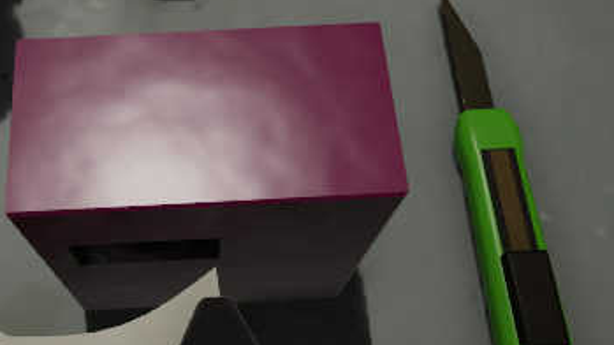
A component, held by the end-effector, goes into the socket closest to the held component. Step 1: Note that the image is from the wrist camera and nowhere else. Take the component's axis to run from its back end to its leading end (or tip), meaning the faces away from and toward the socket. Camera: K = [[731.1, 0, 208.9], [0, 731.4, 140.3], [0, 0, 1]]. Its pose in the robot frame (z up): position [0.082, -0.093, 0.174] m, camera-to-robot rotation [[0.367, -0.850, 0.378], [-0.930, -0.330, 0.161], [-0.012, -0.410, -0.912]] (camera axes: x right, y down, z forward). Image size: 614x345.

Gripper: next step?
Tilt the component's back end 28° to the right and 4° further from the camera, pivoting on its leading end. Move the component 1.2 cm to the left and 0.5 cm further from the camera. Then slide it straight in.
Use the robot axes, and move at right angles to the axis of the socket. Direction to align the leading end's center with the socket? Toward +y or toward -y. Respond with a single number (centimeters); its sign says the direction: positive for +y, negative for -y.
+1.1
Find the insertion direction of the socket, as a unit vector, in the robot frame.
[0.91, 0.41, 0.00]
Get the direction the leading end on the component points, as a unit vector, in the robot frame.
[1.00, -0.05, -0.08]
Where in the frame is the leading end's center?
(216, 275)
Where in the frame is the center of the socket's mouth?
(146, 252)
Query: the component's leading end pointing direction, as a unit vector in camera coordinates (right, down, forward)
[0.42, -0.80, 0.44]
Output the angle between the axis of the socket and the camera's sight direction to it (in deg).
74
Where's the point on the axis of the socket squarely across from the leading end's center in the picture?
(147, 286)
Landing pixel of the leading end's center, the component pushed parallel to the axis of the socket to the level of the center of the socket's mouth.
(214, 241)
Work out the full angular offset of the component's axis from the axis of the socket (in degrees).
28
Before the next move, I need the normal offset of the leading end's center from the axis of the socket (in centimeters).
1.3
